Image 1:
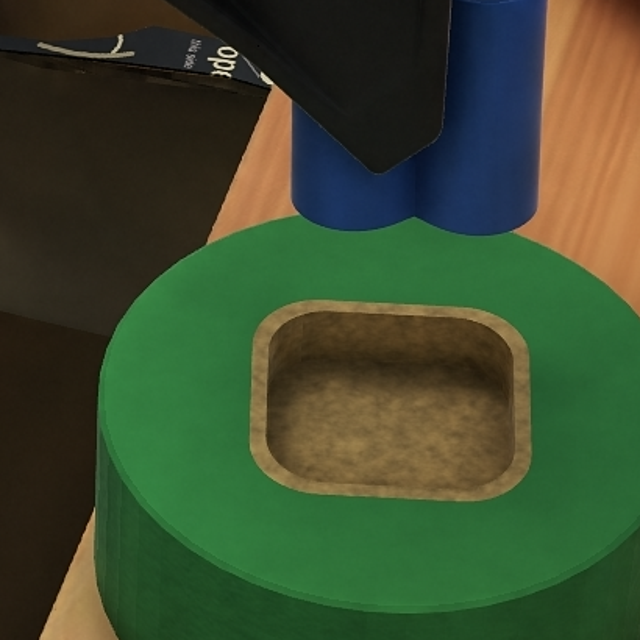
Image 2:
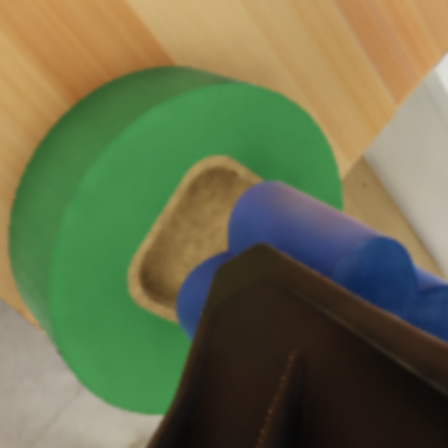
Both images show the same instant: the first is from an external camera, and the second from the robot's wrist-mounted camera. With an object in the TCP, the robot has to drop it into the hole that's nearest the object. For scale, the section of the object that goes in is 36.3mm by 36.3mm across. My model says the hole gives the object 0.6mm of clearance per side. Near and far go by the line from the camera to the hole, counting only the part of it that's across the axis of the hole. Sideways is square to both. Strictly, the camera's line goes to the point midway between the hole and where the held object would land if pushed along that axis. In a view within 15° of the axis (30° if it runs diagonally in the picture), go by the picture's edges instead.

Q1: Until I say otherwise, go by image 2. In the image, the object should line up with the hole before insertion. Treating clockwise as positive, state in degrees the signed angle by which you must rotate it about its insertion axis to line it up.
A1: -2°
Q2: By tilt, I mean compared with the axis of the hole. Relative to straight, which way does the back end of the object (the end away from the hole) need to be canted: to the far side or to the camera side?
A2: Far side
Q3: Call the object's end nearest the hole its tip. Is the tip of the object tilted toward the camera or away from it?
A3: away
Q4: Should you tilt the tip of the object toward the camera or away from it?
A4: toward
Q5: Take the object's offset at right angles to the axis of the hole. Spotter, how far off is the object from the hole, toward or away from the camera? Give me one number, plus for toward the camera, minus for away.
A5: +11.5 mm
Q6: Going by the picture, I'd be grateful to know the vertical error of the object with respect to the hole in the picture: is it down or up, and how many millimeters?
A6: Up, 0.9 mm
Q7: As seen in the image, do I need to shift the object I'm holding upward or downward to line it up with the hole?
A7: downward
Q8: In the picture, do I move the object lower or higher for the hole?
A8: Move it lower in the picture.
